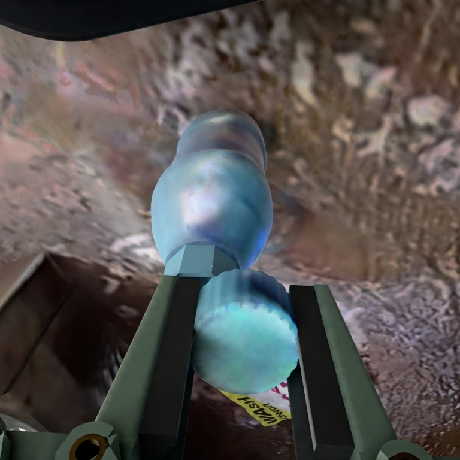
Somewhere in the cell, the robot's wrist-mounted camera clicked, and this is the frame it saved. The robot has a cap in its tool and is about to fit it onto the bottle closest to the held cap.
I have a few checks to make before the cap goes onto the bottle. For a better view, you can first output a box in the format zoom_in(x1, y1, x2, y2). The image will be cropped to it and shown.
zoom_in(140, 160, 400, 420)
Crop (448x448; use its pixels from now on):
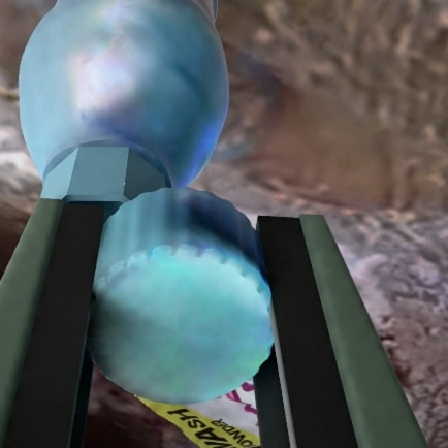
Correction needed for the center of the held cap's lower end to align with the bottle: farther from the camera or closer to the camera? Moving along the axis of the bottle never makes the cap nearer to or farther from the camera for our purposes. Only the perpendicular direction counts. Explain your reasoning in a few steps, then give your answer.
Leading end at (178, 262), bottle at (98, 246)
Gap along the axis ≈ 4.4 mm
Pushed straight on, it lands at (178, 245)
Its miss has a component of 6.8 px closer to the camera
Scale that way ≈ 3.96 px/mm
Offset = 6.8 / 3.96 = 1.7 mm
Answer: Farther
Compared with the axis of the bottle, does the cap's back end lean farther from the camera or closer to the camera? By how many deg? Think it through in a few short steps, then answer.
If it were straight, the cap would be seen about 43° from end-on
It's seen about 34° from end-on
Its back end leans 43 - 34 = 9° closer to the camera, so its leading end points farther from the camera
Answer: Closer, 9 deg
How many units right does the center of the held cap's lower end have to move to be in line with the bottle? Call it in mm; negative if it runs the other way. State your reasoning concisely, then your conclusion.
Leading end at (178, 262), bottle at (98, 246)
Gap along the axis ≈ 4.4 mm
Pushed straight on, it lands at (178, 245)
Its miss has a component of 78.7 px right
Scale that way ≈ 5.24 px/mm
Offset = 78.7 / 5.24 = 15.0 mm
Answer: -15.0
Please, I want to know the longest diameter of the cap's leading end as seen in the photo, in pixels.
172 px
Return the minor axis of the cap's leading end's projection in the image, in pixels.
146 px
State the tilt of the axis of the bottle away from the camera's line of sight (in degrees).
42 deg
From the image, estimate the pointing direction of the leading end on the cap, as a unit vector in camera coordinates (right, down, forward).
[0.02, -0.36, 0.93]
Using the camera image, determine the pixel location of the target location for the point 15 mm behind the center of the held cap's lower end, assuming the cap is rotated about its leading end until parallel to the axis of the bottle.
(177, 326)
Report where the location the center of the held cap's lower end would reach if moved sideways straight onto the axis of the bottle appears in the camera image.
(96, 262)
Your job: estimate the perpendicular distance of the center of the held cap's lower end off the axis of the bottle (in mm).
15.1 mm
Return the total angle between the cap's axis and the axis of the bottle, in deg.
10 deg
